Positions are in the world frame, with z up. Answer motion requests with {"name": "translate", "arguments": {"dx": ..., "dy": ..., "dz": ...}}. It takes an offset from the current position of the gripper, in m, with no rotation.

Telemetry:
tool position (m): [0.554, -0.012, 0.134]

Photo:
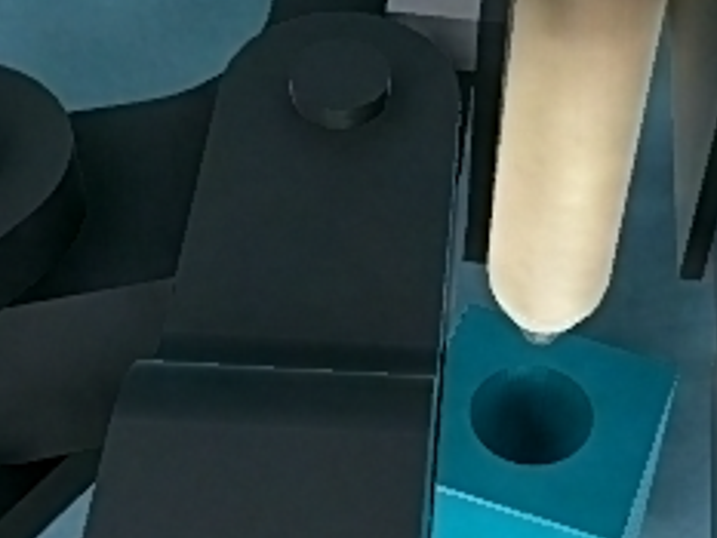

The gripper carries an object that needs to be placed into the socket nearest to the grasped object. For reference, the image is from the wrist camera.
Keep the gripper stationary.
{"name": "translate", "arguments": {"dx": 0.000, "dy": 0.000, "dz": 0.000}}
